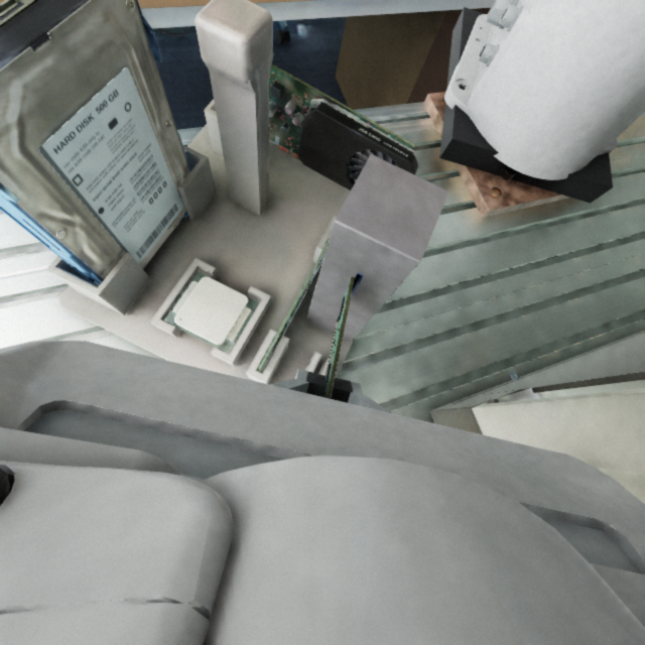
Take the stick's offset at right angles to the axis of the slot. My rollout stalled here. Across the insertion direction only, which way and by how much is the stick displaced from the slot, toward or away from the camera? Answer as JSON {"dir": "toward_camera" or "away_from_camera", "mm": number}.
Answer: {"dir": "toward_camera", "mm": 3}
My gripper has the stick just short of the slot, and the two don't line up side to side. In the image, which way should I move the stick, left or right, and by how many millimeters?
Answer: Right, 2 mm
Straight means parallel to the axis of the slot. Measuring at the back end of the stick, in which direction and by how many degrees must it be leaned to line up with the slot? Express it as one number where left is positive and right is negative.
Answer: +13°
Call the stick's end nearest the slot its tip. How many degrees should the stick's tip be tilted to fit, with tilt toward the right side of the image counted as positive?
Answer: 13°
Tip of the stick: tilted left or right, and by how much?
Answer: Left by 13°
